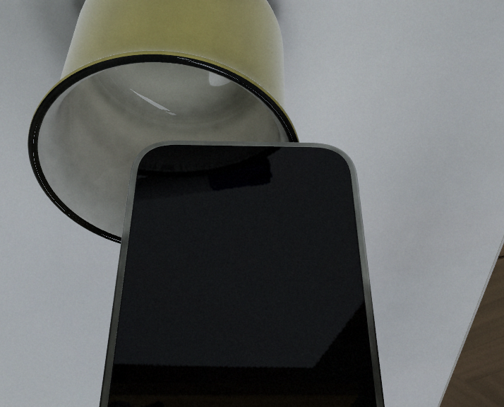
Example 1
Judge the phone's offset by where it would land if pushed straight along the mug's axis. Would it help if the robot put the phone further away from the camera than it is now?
Yes
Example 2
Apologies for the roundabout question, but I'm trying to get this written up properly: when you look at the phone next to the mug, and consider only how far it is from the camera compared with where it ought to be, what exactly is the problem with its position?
It's too close to the camera
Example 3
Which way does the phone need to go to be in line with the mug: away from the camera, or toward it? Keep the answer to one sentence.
It needs to go away from the camera.
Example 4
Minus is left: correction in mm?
-26.9 mm
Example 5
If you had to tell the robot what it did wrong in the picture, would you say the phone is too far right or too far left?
I'd say it's too far right.
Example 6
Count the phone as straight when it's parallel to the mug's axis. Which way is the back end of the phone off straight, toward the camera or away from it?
Away from the camera, by 8°.
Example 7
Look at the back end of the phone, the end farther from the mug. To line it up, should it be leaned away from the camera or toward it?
Toward it
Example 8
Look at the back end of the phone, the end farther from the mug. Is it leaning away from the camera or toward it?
Away
